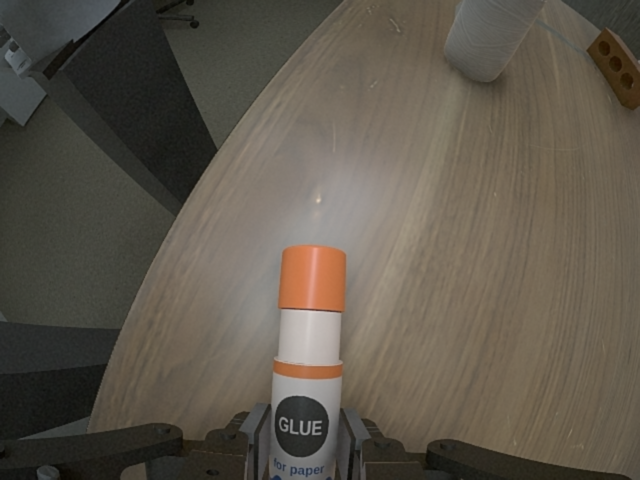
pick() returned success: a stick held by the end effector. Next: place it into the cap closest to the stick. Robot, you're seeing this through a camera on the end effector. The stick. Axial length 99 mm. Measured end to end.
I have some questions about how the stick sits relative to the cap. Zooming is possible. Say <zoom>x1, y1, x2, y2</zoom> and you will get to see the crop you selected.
<zoom>220, 240, 460, 480</zoom>
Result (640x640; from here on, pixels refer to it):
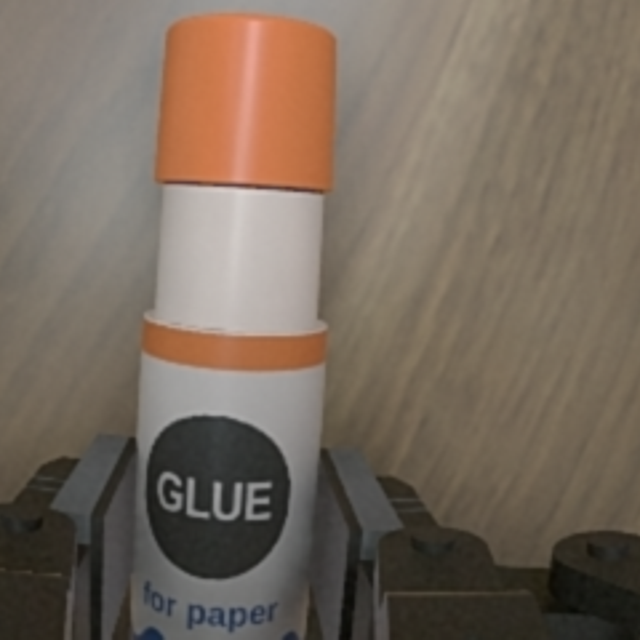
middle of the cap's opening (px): (243, 187)
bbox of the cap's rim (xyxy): [163, 181, 324, 192]
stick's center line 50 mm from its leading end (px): (225, 500)
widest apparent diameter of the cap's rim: 161 px
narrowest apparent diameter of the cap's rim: 6 px
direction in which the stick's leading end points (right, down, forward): [0.06, -0.96, 0.27]
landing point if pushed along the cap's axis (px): (243, 187)
